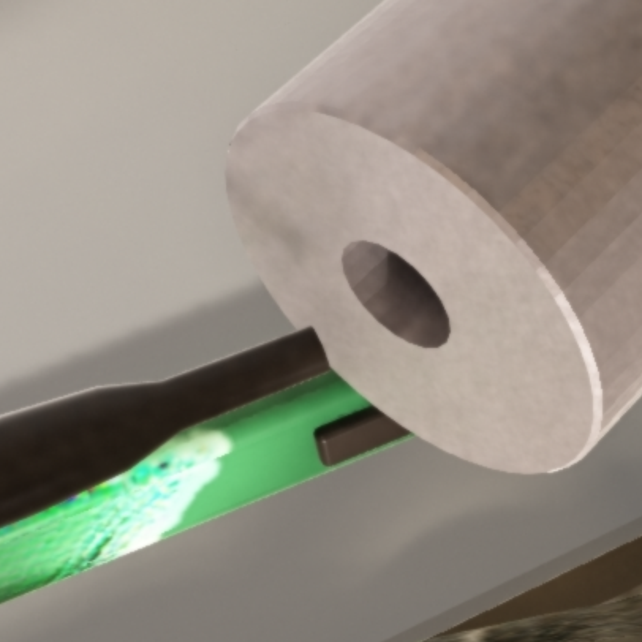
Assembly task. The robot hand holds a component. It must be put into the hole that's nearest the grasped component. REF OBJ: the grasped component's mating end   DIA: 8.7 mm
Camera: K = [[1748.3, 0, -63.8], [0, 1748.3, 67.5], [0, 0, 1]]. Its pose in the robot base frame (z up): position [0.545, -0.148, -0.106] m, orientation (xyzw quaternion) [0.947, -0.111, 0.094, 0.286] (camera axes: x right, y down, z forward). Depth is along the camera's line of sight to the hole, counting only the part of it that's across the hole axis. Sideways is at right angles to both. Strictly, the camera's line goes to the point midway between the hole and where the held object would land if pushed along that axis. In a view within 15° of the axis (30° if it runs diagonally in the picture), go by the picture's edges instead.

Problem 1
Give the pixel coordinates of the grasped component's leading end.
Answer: x=320, y=348
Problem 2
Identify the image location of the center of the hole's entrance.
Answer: x=394, y=294
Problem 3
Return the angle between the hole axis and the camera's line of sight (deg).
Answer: 62
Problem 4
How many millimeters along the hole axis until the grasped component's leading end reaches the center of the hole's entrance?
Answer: 5.5 mm
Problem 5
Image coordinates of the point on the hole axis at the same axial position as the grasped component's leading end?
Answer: x=349, y=337
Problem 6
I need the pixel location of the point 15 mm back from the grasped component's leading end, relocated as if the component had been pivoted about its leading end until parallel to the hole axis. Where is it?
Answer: x=193, y=467
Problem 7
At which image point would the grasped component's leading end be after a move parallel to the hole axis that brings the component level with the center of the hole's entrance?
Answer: x=364, y=306
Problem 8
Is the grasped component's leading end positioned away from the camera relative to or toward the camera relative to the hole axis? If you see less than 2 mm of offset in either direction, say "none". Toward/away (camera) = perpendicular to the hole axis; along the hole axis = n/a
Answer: away
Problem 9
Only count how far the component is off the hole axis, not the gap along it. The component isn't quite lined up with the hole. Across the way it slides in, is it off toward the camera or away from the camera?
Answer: away
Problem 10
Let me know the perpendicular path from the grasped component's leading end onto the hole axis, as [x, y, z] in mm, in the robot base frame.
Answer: [1.1, 3.9, 3.4]
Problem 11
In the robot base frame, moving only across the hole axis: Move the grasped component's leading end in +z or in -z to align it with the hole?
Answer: +z
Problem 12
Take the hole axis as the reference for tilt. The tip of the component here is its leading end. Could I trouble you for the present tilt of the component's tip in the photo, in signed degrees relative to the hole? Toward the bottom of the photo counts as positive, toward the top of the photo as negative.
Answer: +22°
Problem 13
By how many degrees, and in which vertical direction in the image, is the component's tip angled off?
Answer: 22° down
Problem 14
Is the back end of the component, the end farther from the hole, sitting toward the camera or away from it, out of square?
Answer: Away from it
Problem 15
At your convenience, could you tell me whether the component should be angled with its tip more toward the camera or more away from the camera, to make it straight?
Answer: Away
